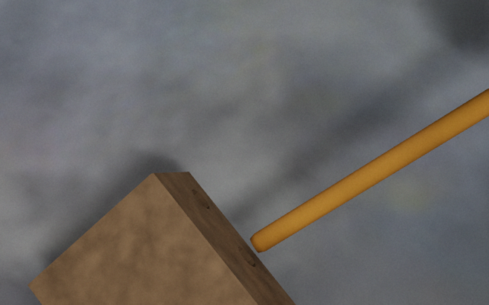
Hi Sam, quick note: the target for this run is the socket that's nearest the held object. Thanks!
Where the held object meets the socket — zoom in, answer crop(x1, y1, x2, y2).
crop(220, 170, 340, 290)
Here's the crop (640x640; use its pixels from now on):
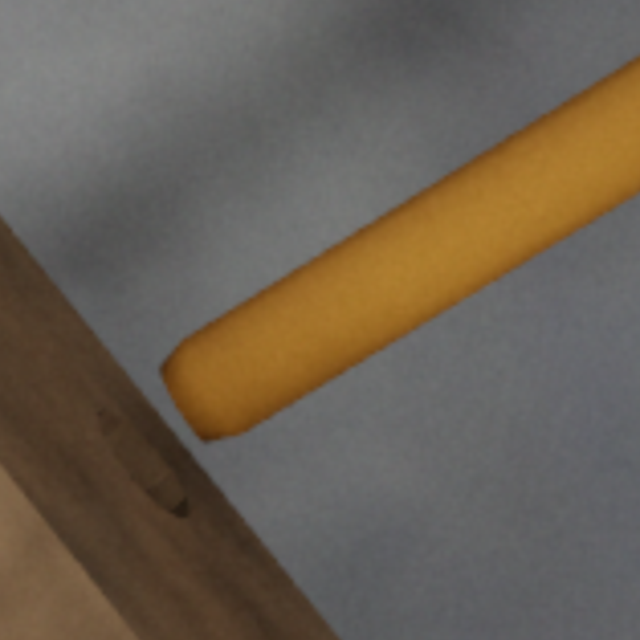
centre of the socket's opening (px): (143, 463)
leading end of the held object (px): (183, 404)
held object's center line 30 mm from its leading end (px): (625, 133)
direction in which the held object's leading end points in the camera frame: [-0.84, 0.53, 0.12]
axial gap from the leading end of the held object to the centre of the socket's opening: 3 mm
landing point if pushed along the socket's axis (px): (143, 438)
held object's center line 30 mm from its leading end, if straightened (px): (574, 72)

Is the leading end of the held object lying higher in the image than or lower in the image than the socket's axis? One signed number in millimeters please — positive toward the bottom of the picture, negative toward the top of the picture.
-1

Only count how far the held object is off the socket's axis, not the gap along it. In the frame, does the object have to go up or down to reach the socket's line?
It has to go down in the frame.

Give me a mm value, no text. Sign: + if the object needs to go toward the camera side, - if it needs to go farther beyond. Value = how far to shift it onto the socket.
3

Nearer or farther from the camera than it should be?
farther

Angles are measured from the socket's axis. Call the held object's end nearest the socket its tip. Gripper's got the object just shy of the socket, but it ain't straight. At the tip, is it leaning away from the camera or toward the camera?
Toward

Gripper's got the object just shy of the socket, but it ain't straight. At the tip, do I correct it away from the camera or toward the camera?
Away
